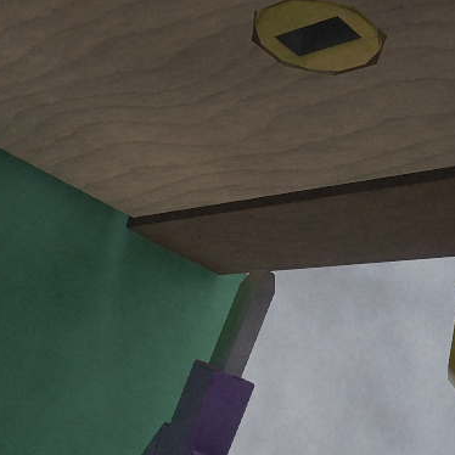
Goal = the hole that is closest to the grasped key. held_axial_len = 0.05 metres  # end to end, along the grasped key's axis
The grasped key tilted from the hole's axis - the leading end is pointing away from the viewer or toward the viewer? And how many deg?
toward, 11 deg
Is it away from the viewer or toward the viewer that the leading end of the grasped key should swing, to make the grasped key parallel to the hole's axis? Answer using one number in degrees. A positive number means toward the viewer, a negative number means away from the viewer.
-11
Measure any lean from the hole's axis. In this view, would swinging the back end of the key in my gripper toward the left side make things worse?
Yes
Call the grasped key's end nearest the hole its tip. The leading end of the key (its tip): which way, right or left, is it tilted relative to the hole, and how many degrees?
Right, 9°
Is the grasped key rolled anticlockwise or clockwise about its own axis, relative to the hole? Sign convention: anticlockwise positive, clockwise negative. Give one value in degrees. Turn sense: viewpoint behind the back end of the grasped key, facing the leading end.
30
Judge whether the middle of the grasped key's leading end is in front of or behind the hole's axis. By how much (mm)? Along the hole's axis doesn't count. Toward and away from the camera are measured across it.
behind, 4.8 mm
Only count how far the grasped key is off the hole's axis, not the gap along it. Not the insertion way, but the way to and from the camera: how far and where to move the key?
4.8 mm closer to the camera
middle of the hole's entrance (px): (316, 37)
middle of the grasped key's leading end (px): (263, 271)
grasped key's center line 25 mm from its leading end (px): (198, 434)
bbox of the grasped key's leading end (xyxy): [248, 267, 279, 274]
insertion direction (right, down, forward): [0.23, -0.95, 0.22]
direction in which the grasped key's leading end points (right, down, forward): [0.37, -0.93, 0.01]
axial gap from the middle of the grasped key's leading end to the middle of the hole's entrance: 34.9 mm
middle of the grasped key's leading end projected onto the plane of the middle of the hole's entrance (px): (312, 53)
